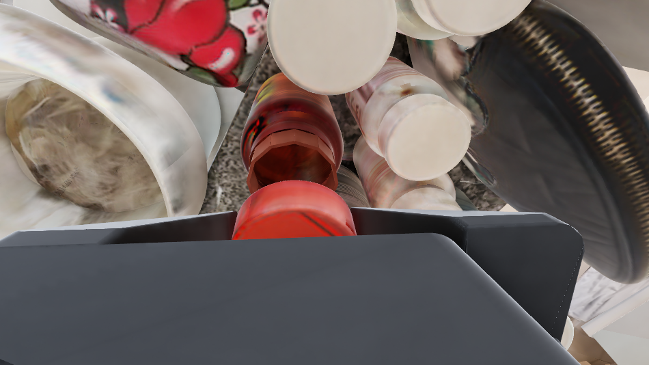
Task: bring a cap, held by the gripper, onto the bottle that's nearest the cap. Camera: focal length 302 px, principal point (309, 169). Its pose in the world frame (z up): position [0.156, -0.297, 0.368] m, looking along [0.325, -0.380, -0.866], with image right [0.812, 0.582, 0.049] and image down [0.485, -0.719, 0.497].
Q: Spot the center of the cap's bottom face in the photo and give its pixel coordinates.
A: (294, 225)
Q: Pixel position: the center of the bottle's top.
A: (292, 182)
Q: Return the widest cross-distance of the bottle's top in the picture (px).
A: 91 px
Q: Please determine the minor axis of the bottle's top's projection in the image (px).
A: 76 px
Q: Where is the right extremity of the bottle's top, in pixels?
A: (337, 182)
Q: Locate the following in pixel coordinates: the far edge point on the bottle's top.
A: (293, 218)
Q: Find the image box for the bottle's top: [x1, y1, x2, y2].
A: [247, 141, 337, 218]
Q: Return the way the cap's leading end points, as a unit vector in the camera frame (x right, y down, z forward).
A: [-0.05, -0.55, 0.83]
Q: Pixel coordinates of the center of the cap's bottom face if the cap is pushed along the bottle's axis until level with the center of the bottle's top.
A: (294, 197)
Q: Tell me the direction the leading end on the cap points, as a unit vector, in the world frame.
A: [-0.04, 0.05, -1.00]
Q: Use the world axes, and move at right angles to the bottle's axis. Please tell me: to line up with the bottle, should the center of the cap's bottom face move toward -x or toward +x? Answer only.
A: -x
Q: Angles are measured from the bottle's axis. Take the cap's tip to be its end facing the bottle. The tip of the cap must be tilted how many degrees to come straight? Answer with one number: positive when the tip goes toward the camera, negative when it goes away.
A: -3.4°
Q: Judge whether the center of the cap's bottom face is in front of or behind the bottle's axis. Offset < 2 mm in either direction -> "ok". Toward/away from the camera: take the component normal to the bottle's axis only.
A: behind
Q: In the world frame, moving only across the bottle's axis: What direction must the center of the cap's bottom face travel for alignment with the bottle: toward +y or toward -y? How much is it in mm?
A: +y, 6 mm
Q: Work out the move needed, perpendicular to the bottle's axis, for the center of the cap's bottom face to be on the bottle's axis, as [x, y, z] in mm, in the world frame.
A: [-5.2, 6.2, 0.0]
